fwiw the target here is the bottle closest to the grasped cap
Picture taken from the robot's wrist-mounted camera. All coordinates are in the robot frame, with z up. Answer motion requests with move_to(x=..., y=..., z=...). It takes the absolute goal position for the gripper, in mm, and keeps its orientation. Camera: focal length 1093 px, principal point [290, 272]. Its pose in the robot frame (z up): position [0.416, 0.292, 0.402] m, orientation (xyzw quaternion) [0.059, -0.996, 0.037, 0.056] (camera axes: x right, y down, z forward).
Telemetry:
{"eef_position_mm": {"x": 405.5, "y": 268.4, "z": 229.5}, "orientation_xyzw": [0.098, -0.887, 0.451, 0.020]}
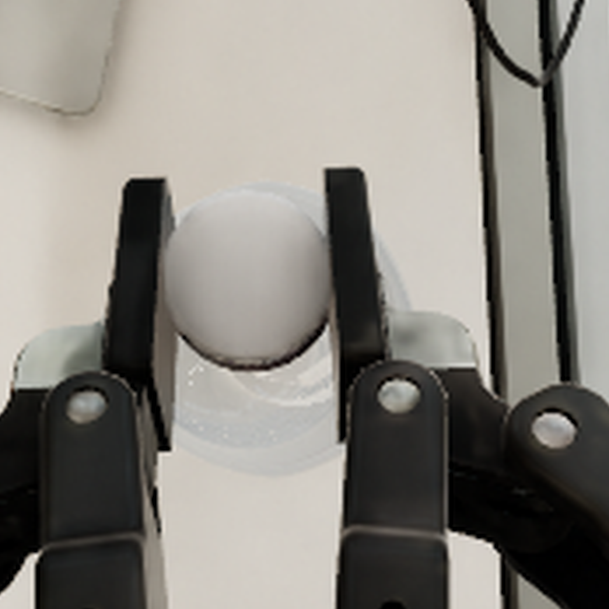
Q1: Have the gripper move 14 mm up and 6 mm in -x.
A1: move_to(x=399.5, y=268.4, z=243.5)
